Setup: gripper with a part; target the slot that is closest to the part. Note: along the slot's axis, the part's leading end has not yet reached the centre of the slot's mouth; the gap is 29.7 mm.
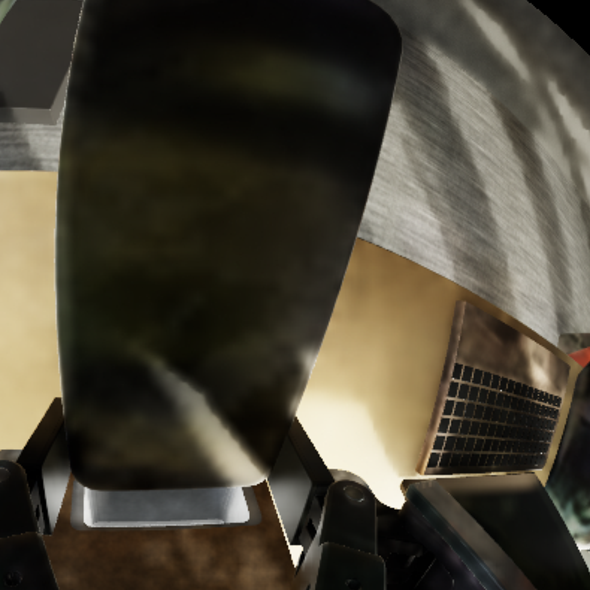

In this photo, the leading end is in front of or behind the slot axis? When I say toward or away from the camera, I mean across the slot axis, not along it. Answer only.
in front
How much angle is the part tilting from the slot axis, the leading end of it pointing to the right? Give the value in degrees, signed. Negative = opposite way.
0.1
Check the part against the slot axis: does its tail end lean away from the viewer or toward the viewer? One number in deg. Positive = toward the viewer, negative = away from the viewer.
1.1
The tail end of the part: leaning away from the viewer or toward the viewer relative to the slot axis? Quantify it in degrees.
1.1° toward
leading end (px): (170, 469)
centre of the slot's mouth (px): (166, 501)
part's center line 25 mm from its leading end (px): (177, 412)
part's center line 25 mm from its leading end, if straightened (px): (177, 411)
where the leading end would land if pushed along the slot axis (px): (164, 518)
